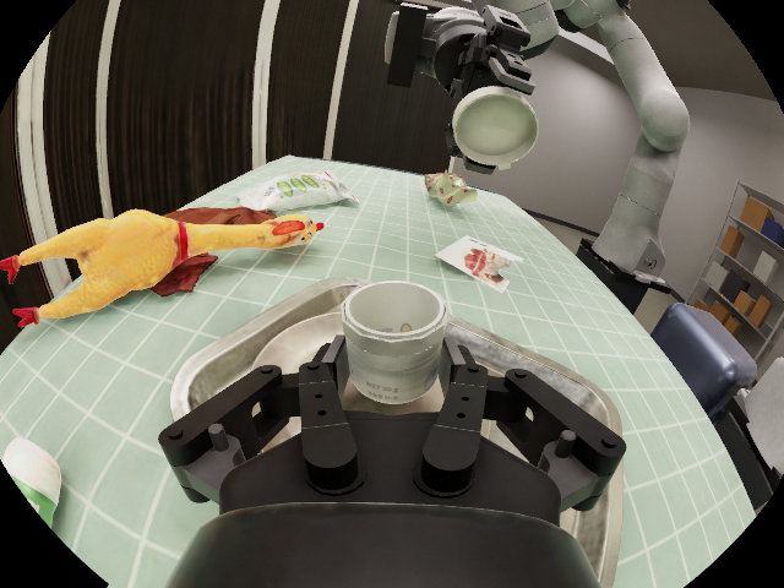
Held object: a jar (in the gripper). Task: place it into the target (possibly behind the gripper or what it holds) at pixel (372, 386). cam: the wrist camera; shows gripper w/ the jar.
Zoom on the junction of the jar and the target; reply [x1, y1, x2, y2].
[200, 168, 620, 588]
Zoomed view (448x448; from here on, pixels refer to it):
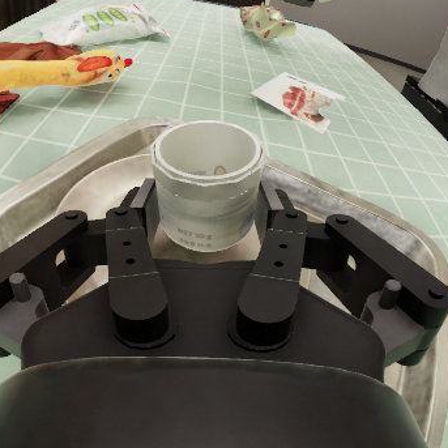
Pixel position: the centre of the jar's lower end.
(207, 219)
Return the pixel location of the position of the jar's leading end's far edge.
(213, 191)
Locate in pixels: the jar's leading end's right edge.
(250, 223)
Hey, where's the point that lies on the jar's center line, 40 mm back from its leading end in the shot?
(207, 157)
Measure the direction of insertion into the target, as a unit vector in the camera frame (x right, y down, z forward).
[-0.17, 0.83, 0.53]
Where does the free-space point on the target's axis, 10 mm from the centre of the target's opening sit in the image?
(187, 221)
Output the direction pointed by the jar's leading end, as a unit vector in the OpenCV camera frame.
[0.00, 0.86, 0.52]
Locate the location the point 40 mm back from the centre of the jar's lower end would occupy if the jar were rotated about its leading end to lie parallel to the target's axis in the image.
(223, 159)
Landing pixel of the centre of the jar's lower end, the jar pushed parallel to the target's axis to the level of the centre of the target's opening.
(205, 226)
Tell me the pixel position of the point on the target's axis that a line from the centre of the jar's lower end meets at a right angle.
(186, 226)
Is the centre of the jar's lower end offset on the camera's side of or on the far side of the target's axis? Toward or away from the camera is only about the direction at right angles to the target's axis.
far side
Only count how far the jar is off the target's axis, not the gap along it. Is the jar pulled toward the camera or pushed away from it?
pushed
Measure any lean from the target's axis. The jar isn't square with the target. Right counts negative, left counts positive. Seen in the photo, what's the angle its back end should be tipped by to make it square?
-10°
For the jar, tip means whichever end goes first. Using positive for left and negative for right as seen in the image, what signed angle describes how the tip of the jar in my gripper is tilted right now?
-10°
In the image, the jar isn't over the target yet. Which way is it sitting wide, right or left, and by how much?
Right, 9.6 mm
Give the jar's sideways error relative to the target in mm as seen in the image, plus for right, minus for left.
+9.6 mm
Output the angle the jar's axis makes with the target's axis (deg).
10 degrees
